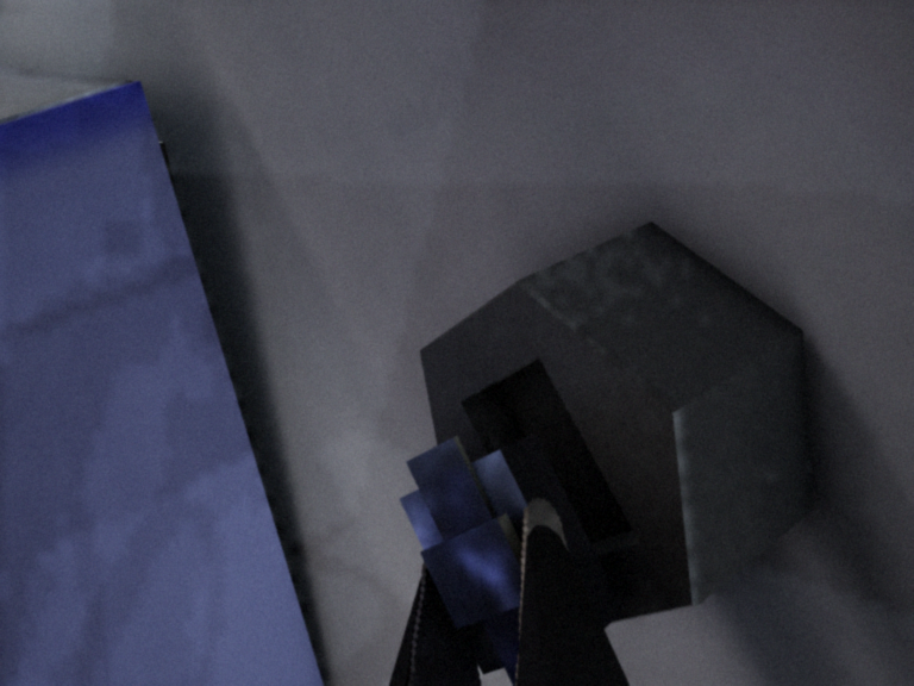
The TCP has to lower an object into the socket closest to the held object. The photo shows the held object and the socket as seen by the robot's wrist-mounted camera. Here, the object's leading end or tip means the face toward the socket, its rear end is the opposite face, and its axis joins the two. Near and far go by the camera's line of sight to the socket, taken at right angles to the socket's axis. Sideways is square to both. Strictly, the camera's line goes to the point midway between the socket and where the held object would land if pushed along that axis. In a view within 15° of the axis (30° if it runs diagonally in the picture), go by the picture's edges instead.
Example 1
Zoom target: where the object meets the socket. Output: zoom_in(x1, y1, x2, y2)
zoom_in(300, 206, 780, 686)
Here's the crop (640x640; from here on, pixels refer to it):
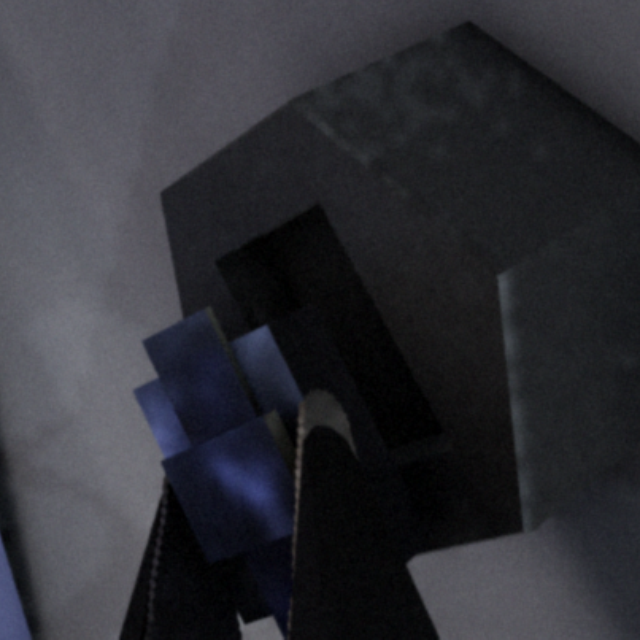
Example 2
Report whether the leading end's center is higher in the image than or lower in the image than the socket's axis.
lower
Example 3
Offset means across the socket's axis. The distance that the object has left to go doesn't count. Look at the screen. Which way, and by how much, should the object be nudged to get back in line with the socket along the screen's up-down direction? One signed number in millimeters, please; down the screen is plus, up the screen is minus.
-7.1 mm
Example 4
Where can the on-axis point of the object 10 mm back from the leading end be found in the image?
[249, 483]
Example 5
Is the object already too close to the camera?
No
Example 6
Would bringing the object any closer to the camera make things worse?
No
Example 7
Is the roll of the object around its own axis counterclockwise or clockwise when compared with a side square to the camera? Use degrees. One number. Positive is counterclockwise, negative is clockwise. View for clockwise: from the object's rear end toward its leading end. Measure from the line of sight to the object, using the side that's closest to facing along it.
-9
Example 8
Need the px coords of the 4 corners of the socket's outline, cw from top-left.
[214, 261], [317, 200], [453, 449], [334, 484]
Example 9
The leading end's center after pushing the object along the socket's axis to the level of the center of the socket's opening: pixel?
[328, 430]
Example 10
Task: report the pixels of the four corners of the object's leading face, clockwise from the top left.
[182, 365], [313, 301], [432, 540], [289, 588]
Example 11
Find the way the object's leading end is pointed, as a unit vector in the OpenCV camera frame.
[0.56, -0.18, 0.81]
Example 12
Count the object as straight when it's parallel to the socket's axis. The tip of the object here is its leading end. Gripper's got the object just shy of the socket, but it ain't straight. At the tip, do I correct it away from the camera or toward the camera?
Toward
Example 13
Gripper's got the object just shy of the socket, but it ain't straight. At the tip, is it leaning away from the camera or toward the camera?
Away
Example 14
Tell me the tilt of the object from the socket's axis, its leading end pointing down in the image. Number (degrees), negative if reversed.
+1
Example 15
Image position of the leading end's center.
[301, 448]
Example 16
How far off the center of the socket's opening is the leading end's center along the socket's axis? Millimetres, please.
4.2 mm
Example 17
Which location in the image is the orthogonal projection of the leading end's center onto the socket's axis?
[298, 366]
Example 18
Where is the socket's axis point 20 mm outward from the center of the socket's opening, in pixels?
[181, 437]
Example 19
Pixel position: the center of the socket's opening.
[326, 349]
